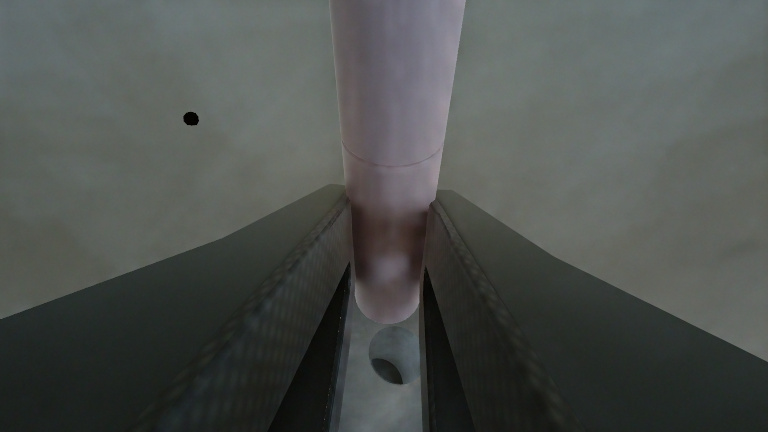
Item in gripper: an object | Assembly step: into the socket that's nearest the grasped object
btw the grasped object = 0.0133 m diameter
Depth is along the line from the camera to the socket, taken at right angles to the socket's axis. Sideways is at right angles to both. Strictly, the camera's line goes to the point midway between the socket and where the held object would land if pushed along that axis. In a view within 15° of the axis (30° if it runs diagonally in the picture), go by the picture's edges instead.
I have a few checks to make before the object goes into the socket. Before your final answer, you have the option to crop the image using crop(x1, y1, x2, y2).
crop(170, 12, 590, 432)
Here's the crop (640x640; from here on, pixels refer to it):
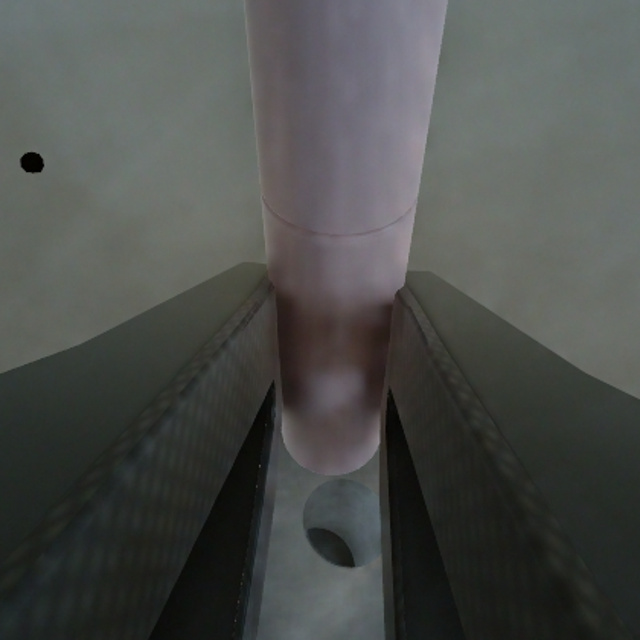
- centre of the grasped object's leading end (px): [331, 431]
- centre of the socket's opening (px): [346, 521]
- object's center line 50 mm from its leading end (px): [342, 92]
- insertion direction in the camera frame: [-0.21, 0.62, 0.76]
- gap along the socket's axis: 1.9 cm
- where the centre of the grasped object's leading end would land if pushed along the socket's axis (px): [305, 488]
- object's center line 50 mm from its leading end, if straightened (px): [477, 113]
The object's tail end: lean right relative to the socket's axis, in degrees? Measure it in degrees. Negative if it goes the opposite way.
-11
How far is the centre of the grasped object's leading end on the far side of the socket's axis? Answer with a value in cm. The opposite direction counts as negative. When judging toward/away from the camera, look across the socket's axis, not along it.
0.1
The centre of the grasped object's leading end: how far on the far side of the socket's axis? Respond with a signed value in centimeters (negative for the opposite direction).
0.1
